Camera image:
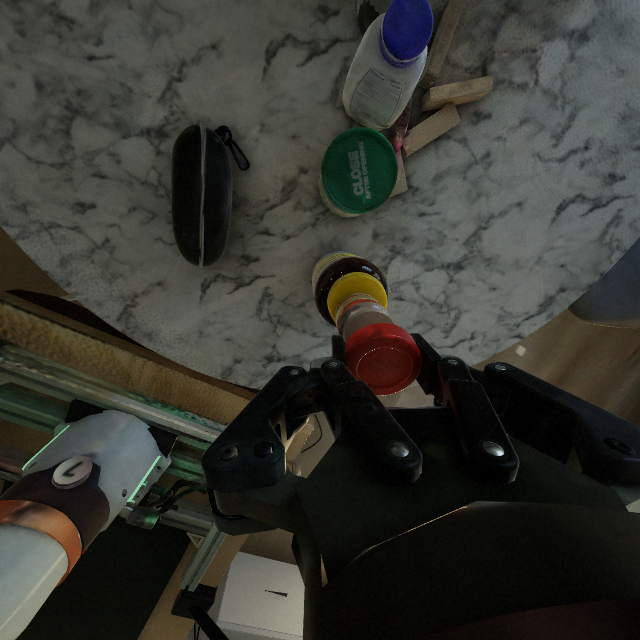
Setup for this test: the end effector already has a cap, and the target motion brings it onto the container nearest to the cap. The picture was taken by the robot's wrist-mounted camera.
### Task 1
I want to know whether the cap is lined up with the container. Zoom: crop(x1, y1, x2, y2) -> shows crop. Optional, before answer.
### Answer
crop(270, 270, 440, 440)
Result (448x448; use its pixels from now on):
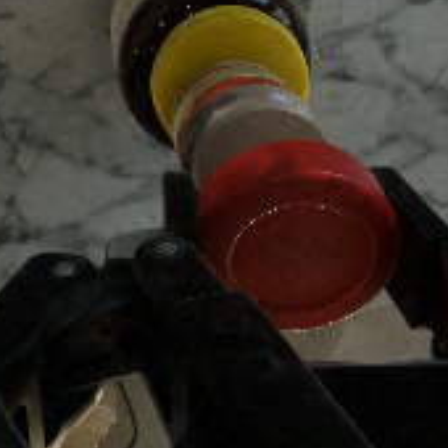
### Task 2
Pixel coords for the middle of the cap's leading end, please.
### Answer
(285, 220)
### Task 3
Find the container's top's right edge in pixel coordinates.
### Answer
(333, 173)
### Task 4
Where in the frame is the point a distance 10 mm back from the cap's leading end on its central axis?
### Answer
(293, 249)
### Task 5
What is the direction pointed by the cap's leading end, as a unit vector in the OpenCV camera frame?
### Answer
[0.02, -0.51, 0.86]
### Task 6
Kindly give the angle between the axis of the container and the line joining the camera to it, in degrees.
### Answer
25
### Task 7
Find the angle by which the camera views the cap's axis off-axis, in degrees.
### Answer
39
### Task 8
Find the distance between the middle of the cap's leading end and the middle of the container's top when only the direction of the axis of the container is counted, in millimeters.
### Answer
40
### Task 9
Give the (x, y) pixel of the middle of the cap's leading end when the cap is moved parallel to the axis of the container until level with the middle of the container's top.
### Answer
(248, 160)
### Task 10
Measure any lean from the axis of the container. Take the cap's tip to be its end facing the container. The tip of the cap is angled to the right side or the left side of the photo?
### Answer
It is angled to the right side.
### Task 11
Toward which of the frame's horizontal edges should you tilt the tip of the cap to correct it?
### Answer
Toward the bottom edge
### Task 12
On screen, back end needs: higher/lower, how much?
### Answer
Higher, 13°
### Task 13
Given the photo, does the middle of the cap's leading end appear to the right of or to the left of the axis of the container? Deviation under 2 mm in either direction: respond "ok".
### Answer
Left
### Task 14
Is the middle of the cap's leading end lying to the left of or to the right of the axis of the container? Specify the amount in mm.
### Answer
5 mm left
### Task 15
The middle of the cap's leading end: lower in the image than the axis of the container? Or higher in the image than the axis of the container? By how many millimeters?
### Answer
5 mm higher
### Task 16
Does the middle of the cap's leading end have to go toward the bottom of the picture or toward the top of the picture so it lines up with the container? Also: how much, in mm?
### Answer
5 mm down
